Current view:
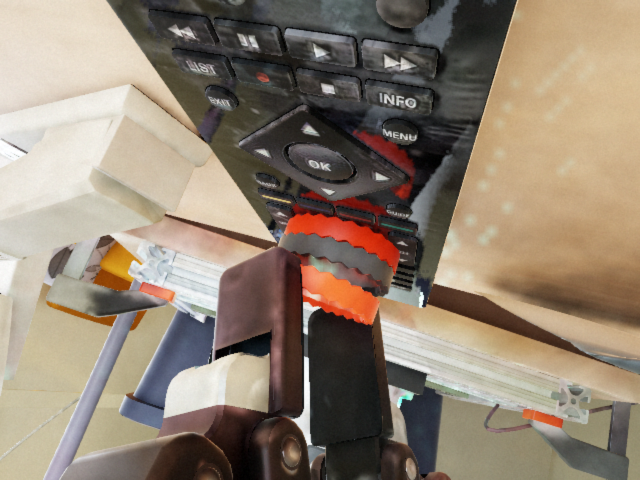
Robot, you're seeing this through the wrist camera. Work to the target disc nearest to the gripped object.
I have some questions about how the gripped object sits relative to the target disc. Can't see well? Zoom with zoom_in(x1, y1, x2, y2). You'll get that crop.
zoom_in(200, 160, 430, 390)
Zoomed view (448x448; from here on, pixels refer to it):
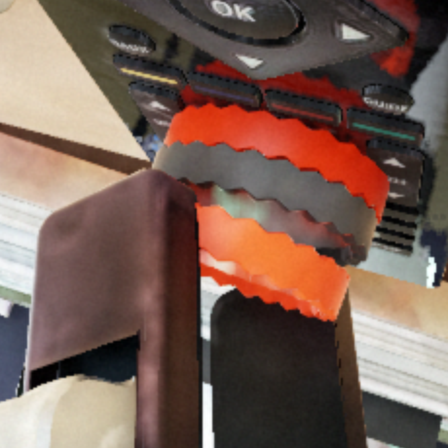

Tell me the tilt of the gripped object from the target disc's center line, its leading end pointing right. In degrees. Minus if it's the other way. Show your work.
Leading end at (236, 231)
10 mm back along its center line: (209, 300)
If it were straight, that would be at (214, 302)
The difference has a component of 5.2 px left
At about 7.5 px/mm, that's 5.2 / 7.5 = 0.7 mm
Its back end leans asin(0.7 / 10) = 4° that way, so its leading end points right
Answer: 4

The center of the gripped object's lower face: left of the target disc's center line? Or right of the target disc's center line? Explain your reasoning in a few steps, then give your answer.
Leading end at (236, 231), target disc at (253, 227)
Gap along the axis ≈ 2.3 mm
Pushed straight on, it lands at (241, 216)
Its miss has a component of 14.4 px left
Scale that way ≈ 7.17 px/mm
Offset = 14.4 / 7.17 = 2.0 mm
Answer: left

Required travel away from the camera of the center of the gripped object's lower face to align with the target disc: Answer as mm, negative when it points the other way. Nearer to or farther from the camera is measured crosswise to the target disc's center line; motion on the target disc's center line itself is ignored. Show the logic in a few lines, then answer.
Leading end at (236, 231), target disc at (253, 227)
Gap along the axis ≈ 2.3 mm
Pushed straight on, it lands at (241, 216)
Its miss has a component of 7.9 px closer to the camera
Scale that way ≈ 1.59 px/mm
Offset = 7.9 / 1.59 = 5.0 mm
Answer: 5.0

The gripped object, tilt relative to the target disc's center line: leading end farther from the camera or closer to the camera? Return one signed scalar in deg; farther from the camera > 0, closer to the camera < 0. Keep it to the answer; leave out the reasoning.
-4

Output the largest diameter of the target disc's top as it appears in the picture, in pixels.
231 px

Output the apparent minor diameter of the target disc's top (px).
51 px

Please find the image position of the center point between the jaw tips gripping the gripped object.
(205, 244)

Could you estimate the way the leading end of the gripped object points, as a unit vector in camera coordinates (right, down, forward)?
[0.37, -0.91, 0.21]
